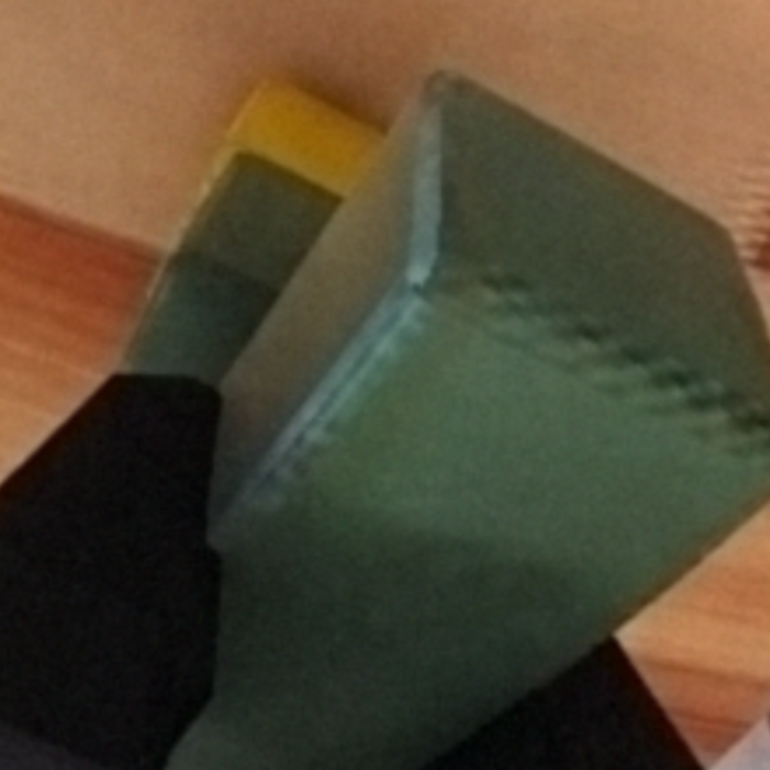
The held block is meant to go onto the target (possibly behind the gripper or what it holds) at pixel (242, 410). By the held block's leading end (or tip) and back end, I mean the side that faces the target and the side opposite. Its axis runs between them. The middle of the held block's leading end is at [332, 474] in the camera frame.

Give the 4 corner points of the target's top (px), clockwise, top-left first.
[155, 247], [425, 364], [318, 545], [84, 445]

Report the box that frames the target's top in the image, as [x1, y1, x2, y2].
[84, 247, 425, 545]

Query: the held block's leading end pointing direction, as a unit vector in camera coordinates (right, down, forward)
[0.13, -0.45, 0.88]

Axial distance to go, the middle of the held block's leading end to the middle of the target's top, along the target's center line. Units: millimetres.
7.9 mm

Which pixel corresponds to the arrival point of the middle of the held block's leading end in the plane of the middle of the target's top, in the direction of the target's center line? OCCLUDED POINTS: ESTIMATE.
[343, 426]

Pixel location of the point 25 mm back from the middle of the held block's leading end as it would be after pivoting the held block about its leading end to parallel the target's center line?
[283, 665]

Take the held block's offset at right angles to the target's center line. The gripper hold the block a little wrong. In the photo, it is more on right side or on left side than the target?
Right side

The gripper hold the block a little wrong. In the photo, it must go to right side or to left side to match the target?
Left side

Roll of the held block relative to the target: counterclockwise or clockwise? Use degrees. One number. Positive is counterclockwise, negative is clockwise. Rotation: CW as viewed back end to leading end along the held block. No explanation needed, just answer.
-8

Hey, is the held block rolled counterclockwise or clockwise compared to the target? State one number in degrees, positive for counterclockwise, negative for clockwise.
-8

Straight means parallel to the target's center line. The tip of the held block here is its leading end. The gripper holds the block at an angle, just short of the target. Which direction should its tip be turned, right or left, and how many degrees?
Right, 4 degrees

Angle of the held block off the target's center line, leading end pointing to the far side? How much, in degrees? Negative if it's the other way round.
-3
